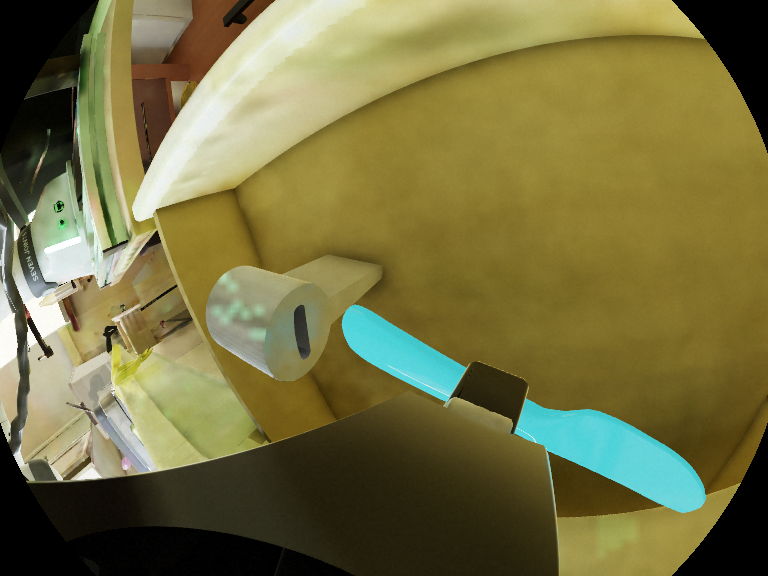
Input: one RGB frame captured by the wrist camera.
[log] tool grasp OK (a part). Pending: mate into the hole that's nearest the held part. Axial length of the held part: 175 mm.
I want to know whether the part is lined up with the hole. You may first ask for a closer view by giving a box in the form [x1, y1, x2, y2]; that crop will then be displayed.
[210, 160, 520, 470]
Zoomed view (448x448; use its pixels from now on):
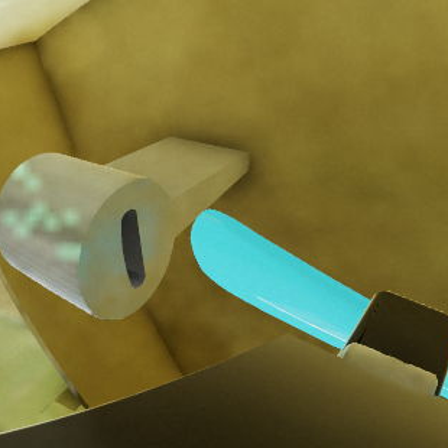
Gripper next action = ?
Tilt the part's rear end 11° toward the top of the picture and 12° further from the camera, pivoting on its leading end. Move the part 11.6 mm toward the bottom of the picture and 13.2 mm nearer to the camera. Then guide it straight in.
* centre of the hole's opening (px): (132, 251)
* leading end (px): (195, 235)
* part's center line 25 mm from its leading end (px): (252, 270)
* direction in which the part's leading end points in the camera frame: [-0.74, -0.32, 0.59]
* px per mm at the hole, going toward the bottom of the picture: 3.2
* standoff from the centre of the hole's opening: 11.9 mm
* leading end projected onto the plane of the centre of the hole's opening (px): (166, 226)
